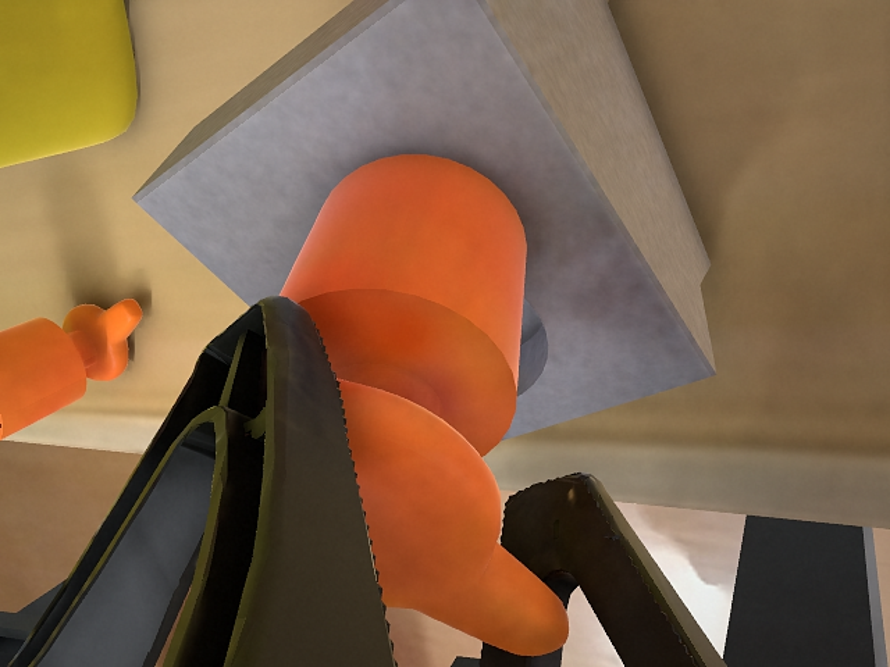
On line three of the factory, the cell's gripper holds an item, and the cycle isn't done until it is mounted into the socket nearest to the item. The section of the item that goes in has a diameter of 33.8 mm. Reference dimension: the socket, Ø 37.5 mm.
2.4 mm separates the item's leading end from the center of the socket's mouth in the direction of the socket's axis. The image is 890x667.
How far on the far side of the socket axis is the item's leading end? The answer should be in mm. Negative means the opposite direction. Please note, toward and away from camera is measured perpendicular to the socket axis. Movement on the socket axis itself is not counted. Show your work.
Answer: Leading end at x=420, y=252, socket at x=444, y=345
Gap along the axis ≈ 2.4 mm
Pushed straight in, it lands at x=423, y=243
Its miss has a component of 93.5 px to the near side
Scale that way ≈ 4.36 px/mm
Offset = 93.5 / 4.36 = 21.4 mm
Answer: -21.4
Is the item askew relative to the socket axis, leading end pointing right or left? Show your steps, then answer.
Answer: Leading end at x=420, y=252
30 mm back along its center line: x=393, y=387
If it were straight, that would be at x=378, y=397
The difference has a component of 13.5 px right
At about 8.07 px/mm, that's 13.5 / 8.07 = 1.7 mm
Its tail end leans asin(1.7 / 30) = 3° that way, so its leading end points left
Answer: left
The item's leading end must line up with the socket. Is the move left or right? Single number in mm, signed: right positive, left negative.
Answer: +7.7
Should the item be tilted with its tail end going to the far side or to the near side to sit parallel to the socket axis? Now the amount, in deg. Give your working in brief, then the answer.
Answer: If it were straight, the item would be seen about 39° from end-on
It's seen about 34° from end-on
Its tail end leans 39 - 34 = 5° to the near side, so its leading end points to the far side
Answer: far side, 5 deg
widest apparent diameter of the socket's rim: 206 px
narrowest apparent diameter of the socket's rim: 144 px
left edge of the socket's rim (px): x=343, y=320
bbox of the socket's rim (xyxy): [344, 265, 547, 411]
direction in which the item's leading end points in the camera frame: [0.08, -0.64, 0.76]
